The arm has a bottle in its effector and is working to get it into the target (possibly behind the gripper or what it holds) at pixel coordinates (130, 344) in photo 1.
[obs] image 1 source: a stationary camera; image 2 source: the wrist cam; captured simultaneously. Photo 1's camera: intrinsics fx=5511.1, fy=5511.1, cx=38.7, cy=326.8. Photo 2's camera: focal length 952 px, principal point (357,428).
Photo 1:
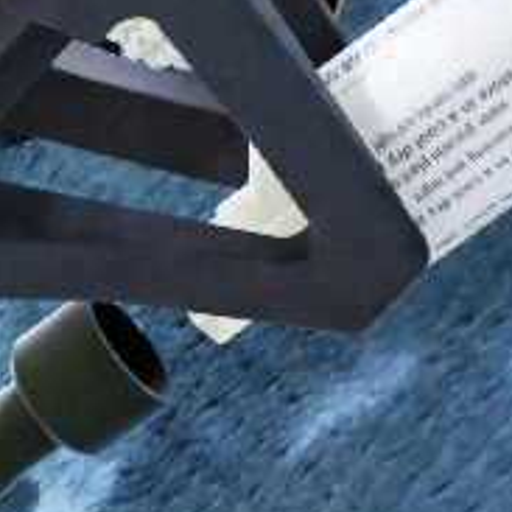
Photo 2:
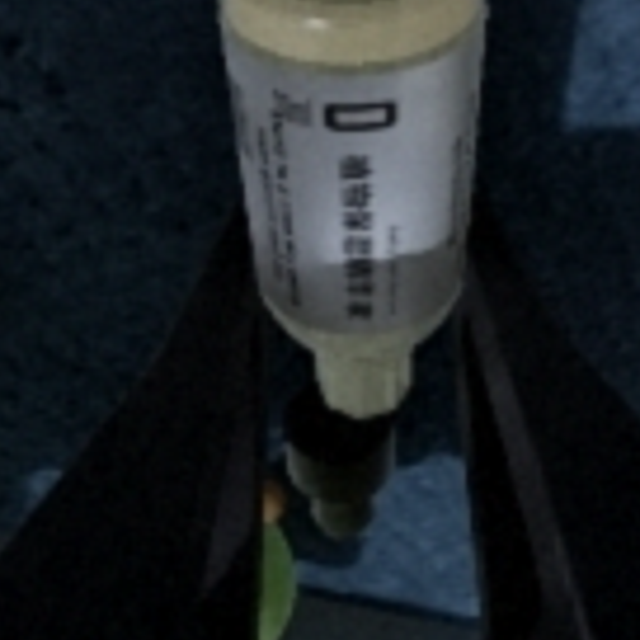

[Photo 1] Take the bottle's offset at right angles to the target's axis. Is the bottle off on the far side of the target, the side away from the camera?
No
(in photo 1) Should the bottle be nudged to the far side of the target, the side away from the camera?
Yes
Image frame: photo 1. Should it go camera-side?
No.
